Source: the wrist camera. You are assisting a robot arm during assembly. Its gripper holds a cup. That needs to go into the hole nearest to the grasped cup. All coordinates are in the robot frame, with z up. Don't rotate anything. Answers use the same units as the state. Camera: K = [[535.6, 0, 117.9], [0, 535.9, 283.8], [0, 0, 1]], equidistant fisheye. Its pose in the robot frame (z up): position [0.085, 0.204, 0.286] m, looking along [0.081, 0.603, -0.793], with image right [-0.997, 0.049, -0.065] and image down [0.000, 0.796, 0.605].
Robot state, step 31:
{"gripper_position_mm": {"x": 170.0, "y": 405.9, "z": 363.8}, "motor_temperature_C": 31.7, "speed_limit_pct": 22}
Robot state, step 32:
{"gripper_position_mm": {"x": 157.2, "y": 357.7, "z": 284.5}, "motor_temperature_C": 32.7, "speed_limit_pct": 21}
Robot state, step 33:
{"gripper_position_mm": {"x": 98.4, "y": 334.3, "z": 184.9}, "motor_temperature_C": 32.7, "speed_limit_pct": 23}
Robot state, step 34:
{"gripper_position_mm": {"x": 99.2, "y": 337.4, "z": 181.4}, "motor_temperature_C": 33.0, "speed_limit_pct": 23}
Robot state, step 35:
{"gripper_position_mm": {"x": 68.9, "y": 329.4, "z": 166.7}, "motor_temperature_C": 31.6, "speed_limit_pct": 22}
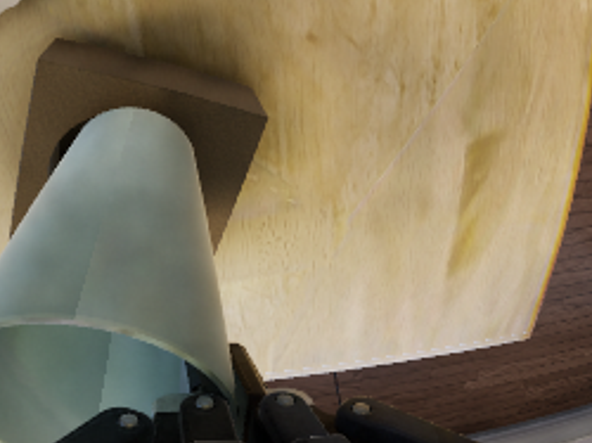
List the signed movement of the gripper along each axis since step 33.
{"x": -29.5, "y": -4.9, "z": -18.2}

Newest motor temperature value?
31.6 C
